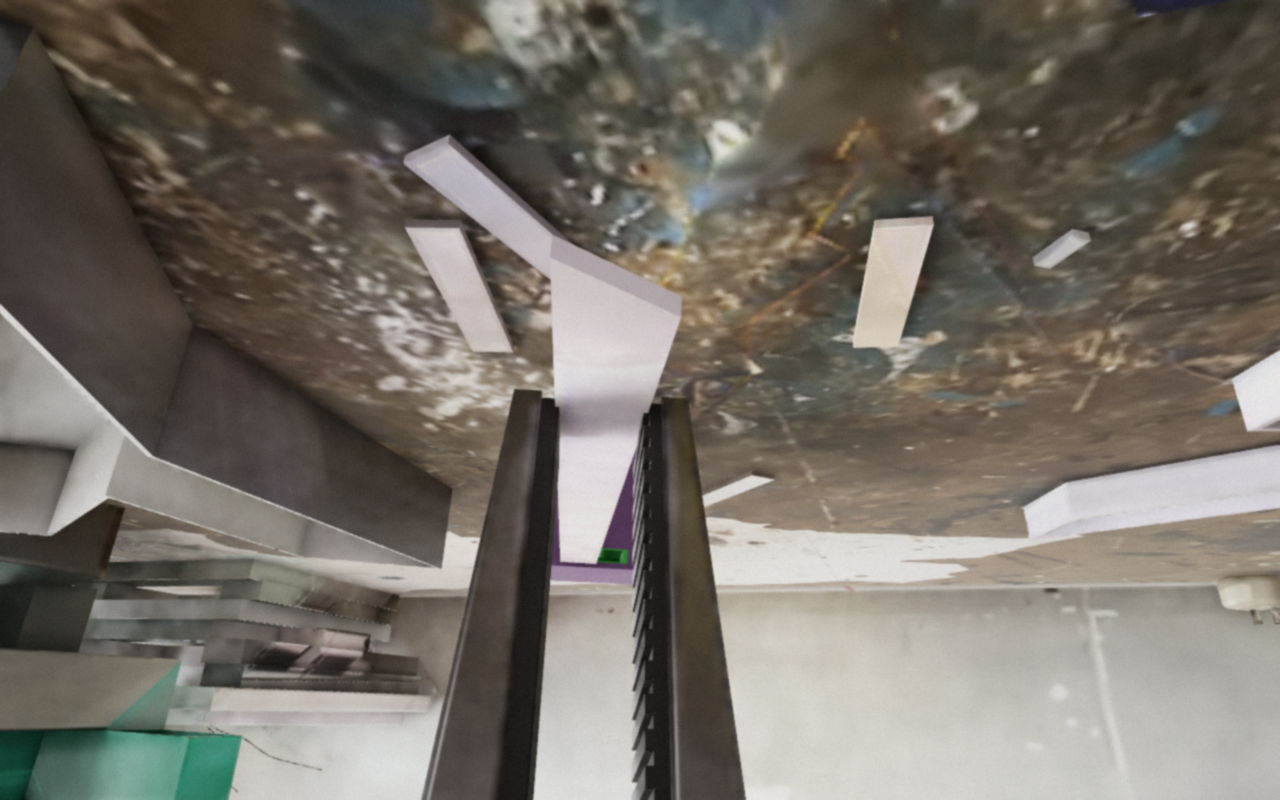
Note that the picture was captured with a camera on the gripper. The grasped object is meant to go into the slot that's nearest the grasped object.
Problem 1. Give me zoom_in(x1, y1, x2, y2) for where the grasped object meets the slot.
zoom_in(510, 480, 670, 640)
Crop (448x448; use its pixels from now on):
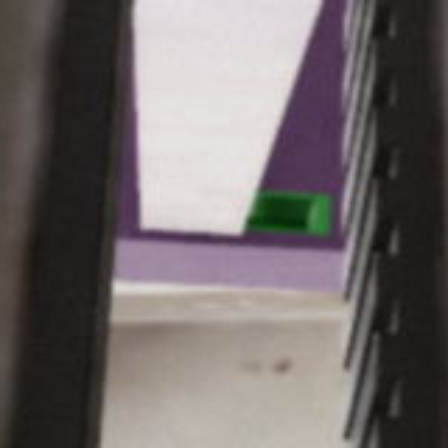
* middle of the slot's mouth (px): [259, 211]
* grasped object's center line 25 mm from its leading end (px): [195, 200]
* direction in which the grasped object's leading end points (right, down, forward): [-0.10, 0.33, 0.94]
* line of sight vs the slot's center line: 11 degrees
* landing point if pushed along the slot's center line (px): [191, 228]
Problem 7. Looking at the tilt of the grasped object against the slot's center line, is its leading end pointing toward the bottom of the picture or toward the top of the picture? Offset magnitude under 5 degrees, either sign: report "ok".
ok
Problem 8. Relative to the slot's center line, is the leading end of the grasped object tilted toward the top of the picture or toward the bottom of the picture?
up
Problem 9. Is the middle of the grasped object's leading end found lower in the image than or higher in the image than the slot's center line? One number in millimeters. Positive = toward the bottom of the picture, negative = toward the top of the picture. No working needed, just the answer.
2.8
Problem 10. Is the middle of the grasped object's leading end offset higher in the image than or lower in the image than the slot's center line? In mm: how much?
2.8 mm lower
